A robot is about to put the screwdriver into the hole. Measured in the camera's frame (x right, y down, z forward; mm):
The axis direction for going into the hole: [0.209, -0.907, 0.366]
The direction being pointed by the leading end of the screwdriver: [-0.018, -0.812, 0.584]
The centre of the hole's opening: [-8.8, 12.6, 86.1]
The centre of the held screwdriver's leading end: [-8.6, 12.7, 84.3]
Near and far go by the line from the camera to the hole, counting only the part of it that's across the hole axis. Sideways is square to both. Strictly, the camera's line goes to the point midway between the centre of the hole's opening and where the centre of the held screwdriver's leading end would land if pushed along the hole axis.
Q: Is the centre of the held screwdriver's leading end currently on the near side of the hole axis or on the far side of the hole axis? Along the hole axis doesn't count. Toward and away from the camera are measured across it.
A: near side

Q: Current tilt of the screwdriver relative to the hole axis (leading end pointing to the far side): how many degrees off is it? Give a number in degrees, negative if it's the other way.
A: 16

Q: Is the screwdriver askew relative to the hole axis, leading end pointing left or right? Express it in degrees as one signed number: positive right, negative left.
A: -11
